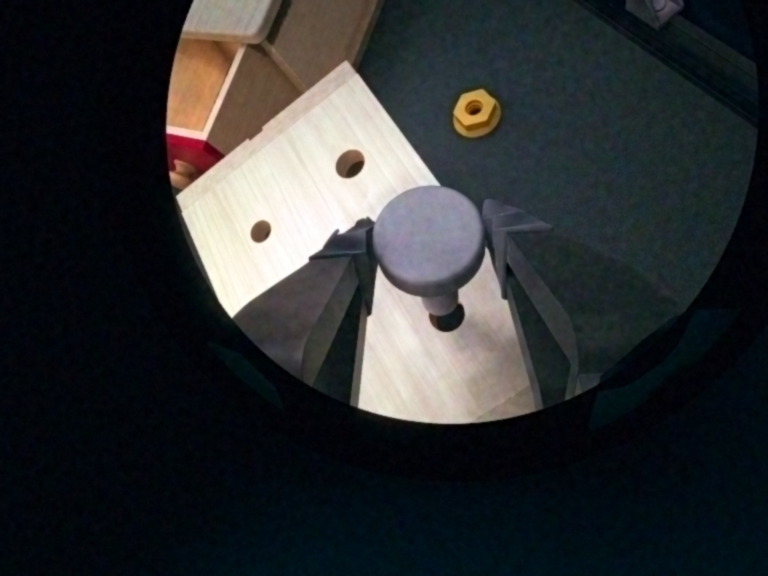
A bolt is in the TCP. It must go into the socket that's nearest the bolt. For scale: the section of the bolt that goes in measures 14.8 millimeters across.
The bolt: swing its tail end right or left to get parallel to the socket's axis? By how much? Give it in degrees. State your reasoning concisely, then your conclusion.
Leading end at (440, 298)
50 mm back along its center line: (428, 239)
If it were straight, that would be at (399, 260)
The difference has a component of 29.1 px right
At about 3.17 px/mm, that's 29.1 / 3.17 = 9.2 mm
Its tail end leans asin(9.2 / 50) = 11° that way, so its leading end points left
=> 11 degrees left
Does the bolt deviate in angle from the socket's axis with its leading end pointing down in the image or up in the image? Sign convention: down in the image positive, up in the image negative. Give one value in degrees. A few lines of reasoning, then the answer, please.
Leading end at (440, 298)
50 mm back along its center line: (428, 239)
If it were straight, that would be at (399, 260)
The difference has a component of 18.2 px up in the image
At about 3.1 px/mm, that's 18.2 / 3.1 = 5.9 mm
Its tail end leans asin(5.9 / 50) = 7° that way, so its leading end points down in the image
=> 7
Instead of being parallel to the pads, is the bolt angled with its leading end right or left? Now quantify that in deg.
2 degrees right
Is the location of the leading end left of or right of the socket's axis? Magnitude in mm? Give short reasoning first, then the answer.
Leading end at (440, 298), socket at (446, 314)
Gap along the axis ≈ 19.1 mm
Pushed straight in, it lands at (451, 309)
Its miss has a component of 4.9 px right
Scale that way ≈ 2.29 px/mm
Offset = 4.9 / 2.29 = 2.1 mm
=> 2.1 mm right
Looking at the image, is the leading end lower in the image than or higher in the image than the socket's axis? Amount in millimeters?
2.0 mm higher
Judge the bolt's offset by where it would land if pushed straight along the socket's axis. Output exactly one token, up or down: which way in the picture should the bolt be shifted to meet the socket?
down
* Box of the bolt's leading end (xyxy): [421, 281, 458, 316]
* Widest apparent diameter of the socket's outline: 36 px
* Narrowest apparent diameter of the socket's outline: 35 px
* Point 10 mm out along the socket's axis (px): (440, 309)
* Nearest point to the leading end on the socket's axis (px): (435, 304)
